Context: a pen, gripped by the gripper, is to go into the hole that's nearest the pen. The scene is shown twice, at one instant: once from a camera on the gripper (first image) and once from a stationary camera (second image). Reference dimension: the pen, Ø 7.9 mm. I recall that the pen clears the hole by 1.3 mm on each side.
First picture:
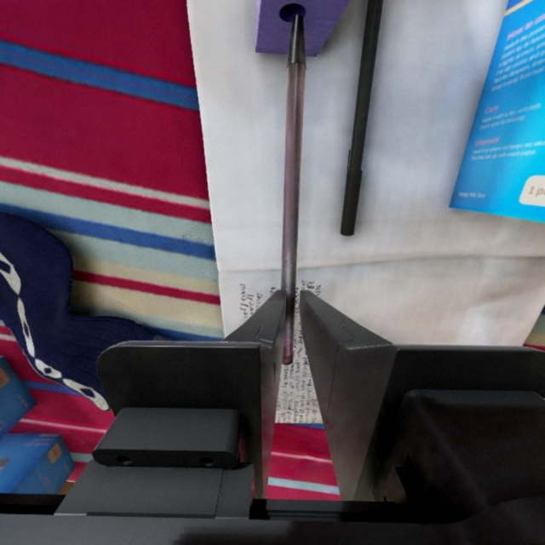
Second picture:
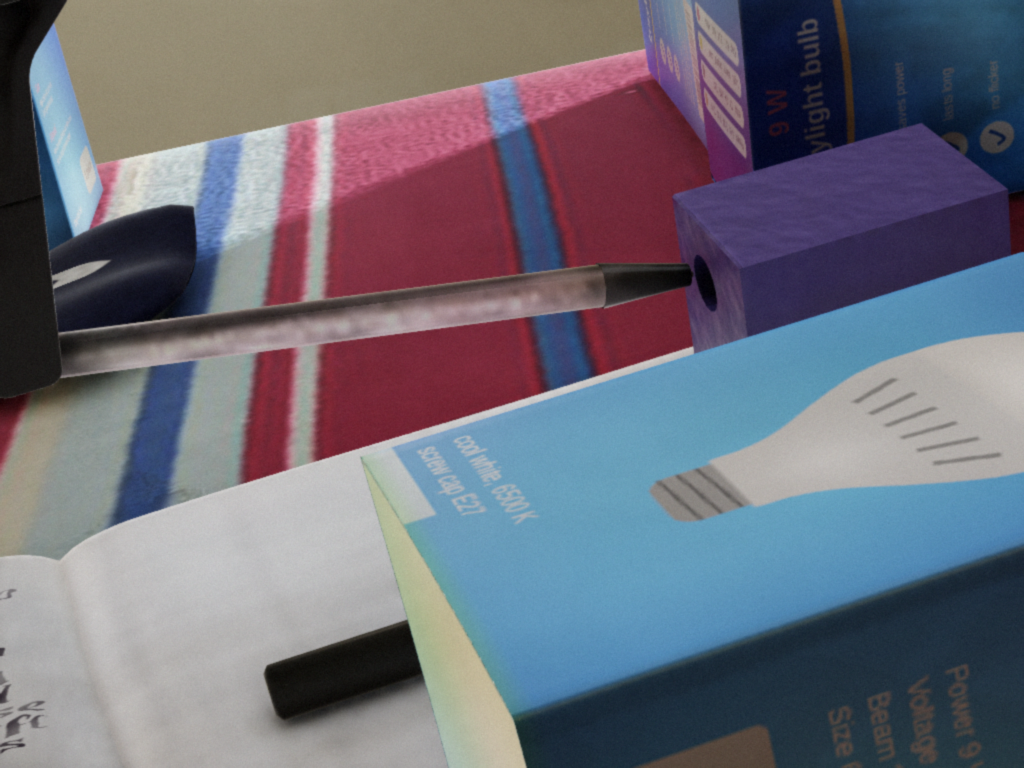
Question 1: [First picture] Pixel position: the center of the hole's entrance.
(292, 13)

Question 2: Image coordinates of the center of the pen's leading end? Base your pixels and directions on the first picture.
(298, 16)

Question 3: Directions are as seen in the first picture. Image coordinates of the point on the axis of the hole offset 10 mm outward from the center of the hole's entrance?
(291, 47)

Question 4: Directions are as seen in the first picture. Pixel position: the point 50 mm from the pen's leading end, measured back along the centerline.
(293, 160)

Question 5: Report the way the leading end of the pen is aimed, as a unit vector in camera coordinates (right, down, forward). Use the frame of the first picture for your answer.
[0.02, -0.97, -0.23]

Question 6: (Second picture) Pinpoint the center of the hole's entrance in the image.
(705, 283)

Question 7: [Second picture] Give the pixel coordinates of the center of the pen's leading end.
(693, 273)

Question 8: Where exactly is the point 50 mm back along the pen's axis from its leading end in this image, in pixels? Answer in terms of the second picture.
(412, 310)

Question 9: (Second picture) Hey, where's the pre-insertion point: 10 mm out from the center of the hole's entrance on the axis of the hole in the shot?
(652, 299)

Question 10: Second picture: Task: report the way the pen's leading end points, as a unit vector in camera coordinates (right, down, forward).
[0.97, -0.13, 0.21]

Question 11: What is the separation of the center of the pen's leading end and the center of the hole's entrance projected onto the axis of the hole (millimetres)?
2 mm

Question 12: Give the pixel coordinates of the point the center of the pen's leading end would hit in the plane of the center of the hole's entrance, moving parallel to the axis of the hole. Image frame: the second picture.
(706, 269)

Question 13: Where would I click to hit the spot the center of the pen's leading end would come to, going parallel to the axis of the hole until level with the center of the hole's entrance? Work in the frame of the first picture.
(298, 7)

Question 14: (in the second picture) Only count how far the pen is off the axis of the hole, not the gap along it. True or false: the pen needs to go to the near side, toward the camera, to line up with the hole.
False

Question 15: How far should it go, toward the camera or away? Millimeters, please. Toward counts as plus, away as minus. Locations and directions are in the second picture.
-3 mm

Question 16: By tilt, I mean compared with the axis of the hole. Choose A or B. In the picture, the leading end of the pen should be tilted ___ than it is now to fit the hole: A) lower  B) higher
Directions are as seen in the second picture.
B
